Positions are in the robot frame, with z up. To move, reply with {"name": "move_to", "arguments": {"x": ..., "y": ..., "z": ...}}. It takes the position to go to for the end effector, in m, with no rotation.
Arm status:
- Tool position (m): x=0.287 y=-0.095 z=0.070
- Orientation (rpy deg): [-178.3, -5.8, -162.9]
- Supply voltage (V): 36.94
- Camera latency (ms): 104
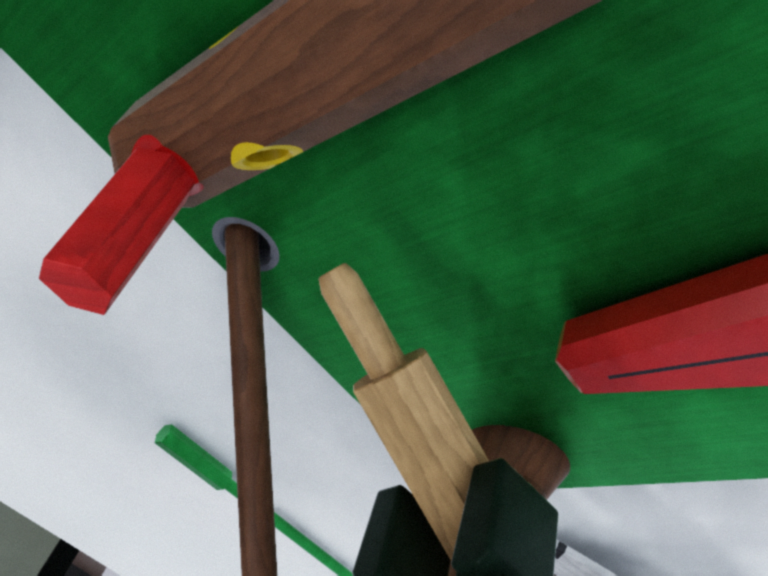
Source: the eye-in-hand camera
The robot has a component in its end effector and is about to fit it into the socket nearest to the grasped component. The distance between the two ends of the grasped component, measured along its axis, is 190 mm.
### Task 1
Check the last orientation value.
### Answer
[-178.3, -5.8, -162.9]
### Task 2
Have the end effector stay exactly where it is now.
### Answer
{"name": "move_to", "arguments": {"x": 0.287, "y": -0.095, "z": 0.070}}
